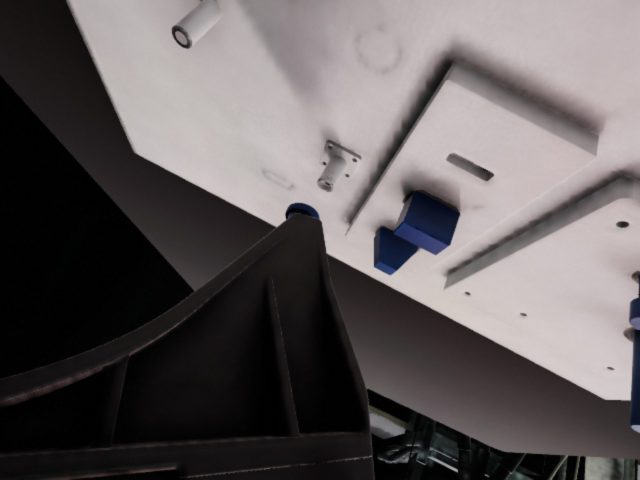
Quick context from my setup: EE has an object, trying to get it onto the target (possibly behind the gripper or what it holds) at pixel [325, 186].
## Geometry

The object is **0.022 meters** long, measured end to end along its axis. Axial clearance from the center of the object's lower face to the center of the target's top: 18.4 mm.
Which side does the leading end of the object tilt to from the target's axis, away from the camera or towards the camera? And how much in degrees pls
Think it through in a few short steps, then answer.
If it were straight, the object would be seen about 61° from end-on
It's seen about 52° from end-on
Its back end leans 61 - 52 = 9° towards the camera, so its leading end points away from the camera
=> 9° away
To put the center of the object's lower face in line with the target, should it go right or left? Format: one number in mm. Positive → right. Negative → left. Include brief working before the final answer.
Leading end at (303, 214), target at (325, 186)
Gap along the axis ≈ 18.4 mm
Pushed straight on, it lands at (321, 182)
Its miss has a component of 4.8 px left
Scale that way ≈ 2.26 px/mm
Offset = 4.8 / 2.26 = 2.1 mm
=> +2.1
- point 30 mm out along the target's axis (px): (294, 239)
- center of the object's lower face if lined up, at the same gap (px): (307, 217)
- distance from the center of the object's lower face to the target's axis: 2.4 mm
